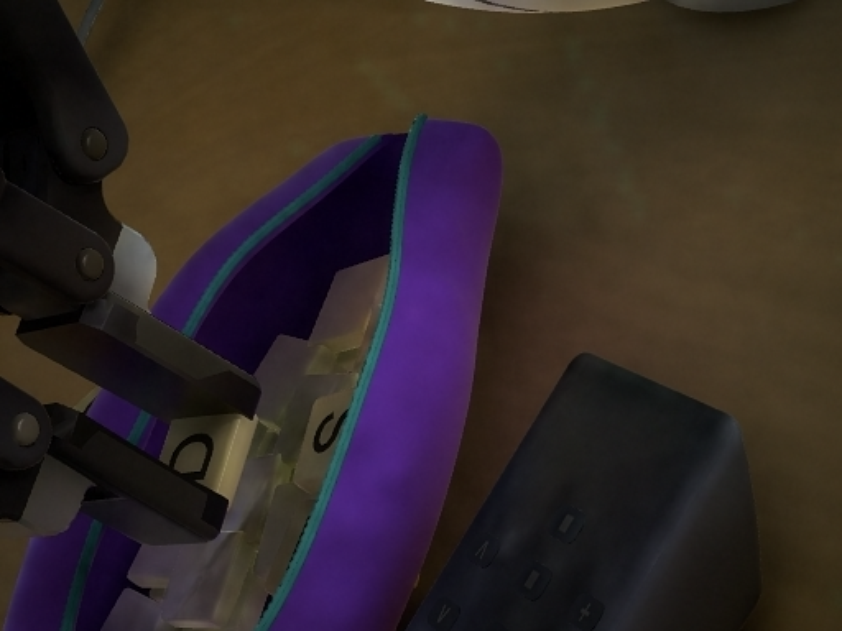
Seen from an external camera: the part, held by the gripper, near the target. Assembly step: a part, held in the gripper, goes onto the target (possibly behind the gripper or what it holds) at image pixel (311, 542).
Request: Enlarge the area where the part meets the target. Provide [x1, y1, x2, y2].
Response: [130, 321, 440, 631]
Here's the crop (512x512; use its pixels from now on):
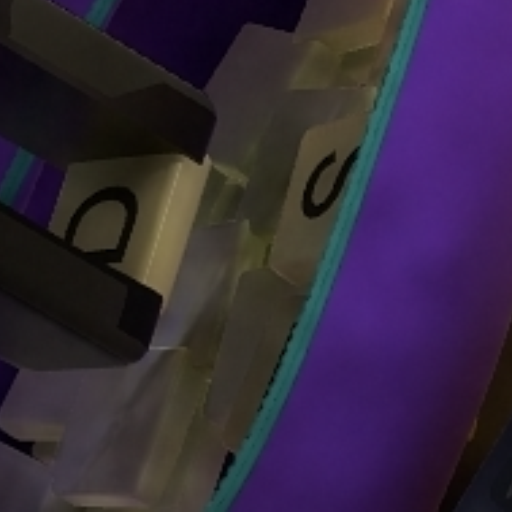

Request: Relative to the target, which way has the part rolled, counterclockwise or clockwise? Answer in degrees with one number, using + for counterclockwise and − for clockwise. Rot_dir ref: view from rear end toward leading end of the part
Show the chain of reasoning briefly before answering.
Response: Across its leading end, its midline runs from (106, 326) to (159, 162)
Matched to the target, that would run from (104, 326) to (161, 161)
So it's rolled about 2° counterclockwise
=> 2

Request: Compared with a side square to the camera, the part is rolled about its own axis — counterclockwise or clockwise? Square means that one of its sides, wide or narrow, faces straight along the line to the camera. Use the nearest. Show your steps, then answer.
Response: Across its leading end, its midline runs from (106, 326) to (159, 162)
Square to the camera, that would run from (87, 322) to (178, 165)
So it's rolled about 22° counterclockwise
=> counterclockwise

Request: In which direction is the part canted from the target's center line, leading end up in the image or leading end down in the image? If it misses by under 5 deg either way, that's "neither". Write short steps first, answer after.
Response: Leading end at (133, 243)
10 mm back along its center line: (62, 203)
If it were straight, that would be at (63, 196)
The difference has a component of 6.0 px down in the image
At about 9.81 px/mm, that's 6.0 / 9.81 = 0.6 mm
Its rear end leans asin(0.6 / 10) = 3° that way, so its leading end points up in the image
=> neither

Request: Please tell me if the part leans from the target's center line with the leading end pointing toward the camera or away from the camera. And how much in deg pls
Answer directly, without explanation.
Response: 4 deg away

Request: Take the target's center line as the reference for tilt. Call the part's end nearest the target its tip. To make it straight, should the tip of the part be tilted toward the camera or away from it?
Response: The tip should be tilted 4° toward the camera.

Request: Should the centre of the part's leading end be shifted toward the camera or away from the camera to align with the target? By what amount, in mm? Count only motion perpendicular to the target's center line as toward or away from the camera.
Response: 1.3 mm away

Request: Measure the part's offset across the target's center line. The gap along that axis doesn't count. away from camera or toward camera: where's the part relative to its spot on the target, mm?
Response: toward camera, 1.3 mm

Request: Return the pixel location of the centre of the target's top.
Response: (298, 366)

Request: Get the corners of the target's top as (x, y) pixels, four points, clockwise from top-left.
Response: (275, 292), (385, 286), (323, 445), (212, 445)

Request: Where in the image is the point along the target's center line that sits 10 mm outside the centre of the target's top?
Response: (234, 322)

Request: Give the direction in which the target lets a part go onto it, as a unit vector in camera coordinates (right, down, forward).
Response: [0.66, 0.52, 0.54]

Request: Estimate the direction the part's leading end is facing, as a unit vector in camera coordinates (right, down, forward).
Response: [0.66, 0.46, 0.60]

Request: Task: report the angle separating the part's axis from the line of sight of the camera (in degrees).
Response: 56

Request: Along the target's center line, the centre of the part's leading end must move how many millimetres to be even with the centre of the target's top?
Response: 26.6 mm

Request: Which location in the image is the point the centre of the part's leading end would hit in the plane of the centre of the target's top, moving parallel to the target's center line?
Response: (308, 363)
